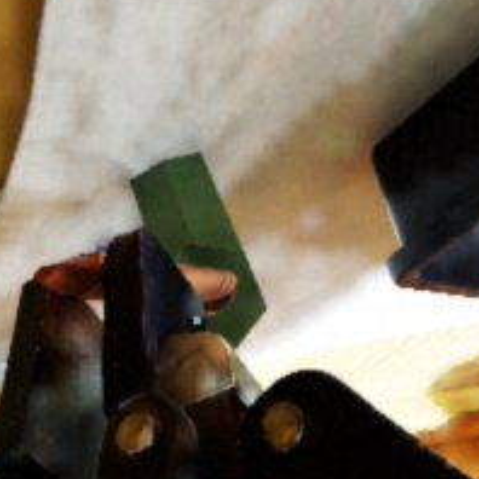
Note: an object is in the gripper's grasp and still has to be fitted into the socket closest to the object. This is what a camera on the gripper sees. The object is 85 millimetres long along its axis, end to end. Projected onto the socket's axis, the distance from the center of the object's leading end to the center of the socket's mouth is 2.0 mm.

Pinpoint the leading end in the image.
(216, 285)
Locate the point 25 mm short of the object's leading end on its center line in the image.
(181, 283)
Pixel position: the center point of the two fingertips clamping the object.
(113, 290)
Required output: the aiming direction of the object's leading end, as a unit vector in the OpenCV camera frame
[0.43, 0.22, 0.87]
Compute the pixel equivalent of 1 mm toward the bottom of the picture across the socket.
4.0
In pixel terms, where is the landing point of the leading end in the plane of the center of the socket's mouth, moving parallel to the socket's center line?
(216, 285)
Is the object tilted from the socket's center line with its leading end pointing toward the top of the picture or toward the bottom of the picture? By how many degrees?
1° down
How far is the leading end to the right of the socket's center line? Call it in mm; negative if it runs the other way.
+2.2
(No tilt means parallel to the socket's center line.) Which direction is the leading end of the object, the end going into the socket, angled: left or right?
right
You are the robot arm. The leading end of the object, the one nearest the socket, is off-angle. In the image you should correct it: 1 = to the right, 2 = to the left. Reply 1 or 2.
2
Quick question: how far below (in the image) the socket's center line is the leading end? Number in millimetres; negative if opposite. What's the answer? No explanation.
-3.1
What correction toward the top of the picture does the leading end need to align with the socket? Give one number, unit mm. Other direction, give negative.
-3.1
